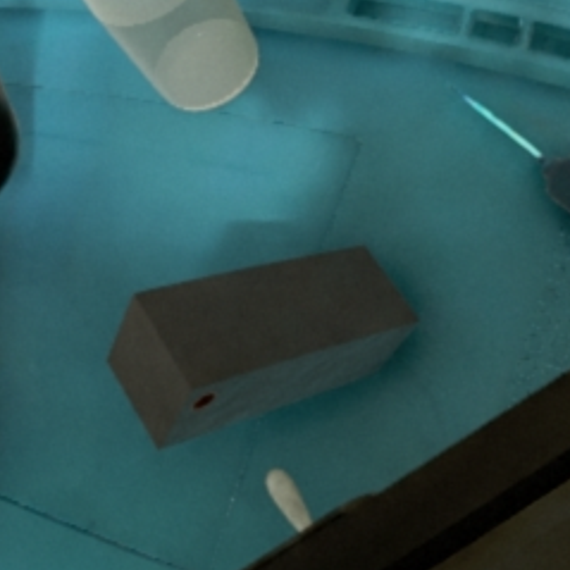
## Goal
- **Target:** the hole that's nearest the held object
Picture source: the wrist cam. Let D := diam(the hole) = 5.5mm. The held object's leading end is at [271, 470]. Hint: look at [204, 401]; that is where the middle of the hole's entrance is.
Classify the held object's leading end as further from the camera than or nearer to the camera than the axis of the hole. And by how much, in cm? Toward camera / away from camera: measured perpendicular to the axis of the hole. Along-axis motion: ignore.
1.26 cm nearer
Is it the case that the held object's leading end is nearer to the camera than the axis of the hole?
Yes
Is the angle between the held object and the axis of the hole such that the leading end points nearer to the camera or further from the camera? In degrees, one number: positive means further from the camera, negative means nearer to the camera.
0
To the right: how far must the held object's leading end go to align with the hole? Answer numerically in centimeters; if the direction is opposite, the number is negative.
-0.40
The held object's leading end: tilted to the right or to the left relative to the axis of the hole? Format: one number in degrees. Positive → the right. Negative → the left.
2
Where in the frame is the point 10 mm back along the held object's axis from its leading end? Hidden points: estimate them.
[298, 515]
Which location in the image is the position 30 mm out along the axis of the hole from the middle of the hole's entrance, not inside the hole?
[277, 519]
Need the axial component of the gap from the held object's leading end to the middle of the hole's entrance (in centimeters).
2.40
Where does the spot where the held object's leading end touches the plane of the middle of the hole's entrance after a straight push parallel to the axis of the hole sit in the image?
[208, 371]
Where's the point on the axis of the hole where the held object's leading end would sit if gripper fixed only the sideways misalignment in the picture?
[262, 494]
